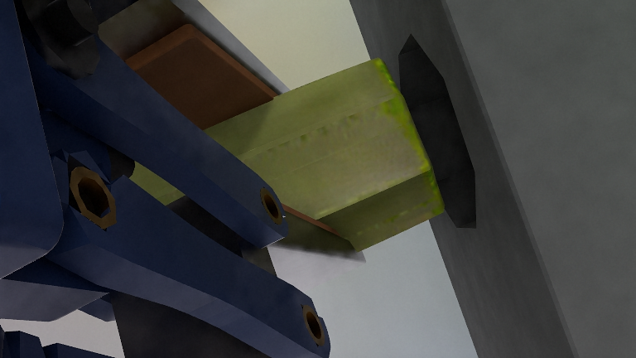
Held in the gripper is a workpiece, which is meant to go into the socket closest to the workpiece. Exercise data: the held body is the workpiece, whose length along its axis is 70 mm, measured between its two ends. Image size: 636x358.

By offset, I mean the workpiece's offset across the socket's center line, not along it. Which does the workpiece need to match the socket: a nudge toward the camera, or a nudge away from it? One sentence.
It needs a nudge toward the camera.
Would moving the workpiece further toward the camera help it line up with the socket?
Yes
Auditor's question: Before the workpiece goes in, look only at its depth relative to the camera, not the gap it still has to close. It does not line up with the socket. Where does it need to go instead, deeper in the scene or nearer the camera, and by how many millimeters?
Nearer the camera, 5.2 mm
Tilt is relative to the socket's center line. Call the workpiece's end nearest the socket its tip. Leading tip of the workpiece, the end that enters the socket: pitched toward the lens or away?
Toward the lens
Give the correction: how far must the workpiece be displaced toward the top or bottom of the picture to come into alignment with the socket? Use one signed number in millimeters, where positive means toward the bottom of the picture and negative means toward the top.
+1.6 mm
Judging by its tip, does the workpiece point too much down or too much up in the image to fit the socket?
up
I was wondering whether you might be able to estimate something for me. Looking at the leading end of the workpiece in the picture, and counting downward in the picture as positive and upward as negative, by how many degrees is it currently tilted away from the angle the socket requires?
-4°
